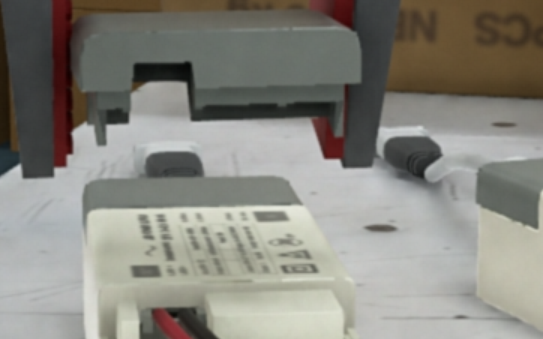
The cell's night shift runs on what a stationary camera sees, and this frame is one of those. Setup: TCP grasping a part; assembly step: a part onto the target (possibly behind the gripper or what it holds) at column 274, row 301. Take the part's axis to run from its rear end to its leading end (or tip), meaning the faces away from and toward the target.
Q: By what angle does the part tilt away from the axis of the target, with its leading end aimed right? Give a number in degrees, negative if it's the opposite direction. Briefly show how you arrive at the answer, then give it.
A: Leading end at [212, 133]
10 mm back along its center line: [211, 67]
If it were straight, that would be at [212, 67]
The difference has a component of 1.4 px left
At about 6.78 px/mm, that's 1.4 / 6.78 = 0.2 mm
Its rear end leans asin(0.2 / 10) = 1° that way, so its leading end points right
Final answer: +1

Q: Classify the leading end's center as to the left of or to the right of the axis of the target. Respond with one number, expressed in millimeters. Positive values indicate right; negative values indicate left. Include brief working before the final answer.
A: Leading end at [212, 133], target at [274, 301]
Gap along the axis ≈ 26.3 mm
Pushed straight on, it lands at [212, 303]
Its miss has a component of 61.7 px left
Scale that way ≈ 6.59 px/mm
Offset = 61.7 / 6.59 = 9.4 mm
Final answer: -9.4

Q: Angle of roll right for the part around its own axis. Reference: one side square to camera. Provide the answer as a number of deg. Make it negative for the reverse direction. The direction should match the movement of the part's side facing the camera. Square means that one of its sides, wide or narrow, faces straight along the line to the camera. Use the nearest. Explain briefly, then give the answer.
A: Across its leading end, its midline runs from [92, 138] to [329, 129]
Square to the camera, that would run from [91, 135] to [331, 131]
So it's rolled about 7° right
Final answer: +7

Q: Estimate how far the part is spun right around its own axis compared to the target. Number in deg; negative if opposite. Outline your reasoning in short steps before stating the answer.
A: Across its leading end, its midline runs from [92, 138] to [329, 129]
Matched to the target, that would run from [91, 137] to [330, 129]
So it's rolled about 1° right
Final answer: +1

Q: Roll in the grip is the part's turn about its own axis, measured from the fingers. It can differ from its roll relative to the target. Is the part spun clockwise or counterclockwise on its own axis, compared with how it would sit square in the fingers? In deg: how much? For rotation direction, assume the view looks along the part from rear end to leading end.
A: 0°

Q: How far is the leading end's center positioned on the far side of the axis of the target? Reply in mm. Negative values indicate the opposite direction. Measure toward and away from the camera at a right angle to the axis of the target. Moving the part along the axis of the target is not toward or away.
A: -0.8

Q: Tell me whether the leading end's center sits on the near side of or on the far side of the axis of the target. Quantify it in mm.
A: 0.8 mm to the near side
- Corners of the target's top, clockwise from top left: [204, 293], [332, 289], [345, 310], [213, 315]
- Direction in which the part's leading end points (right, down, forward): [-0.01, 0.98, 0.19]
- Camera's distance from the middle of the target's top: 31.1 cm
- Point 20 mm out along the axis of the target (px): [275, 174]
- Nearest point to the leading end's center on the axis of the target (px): [275, 132]
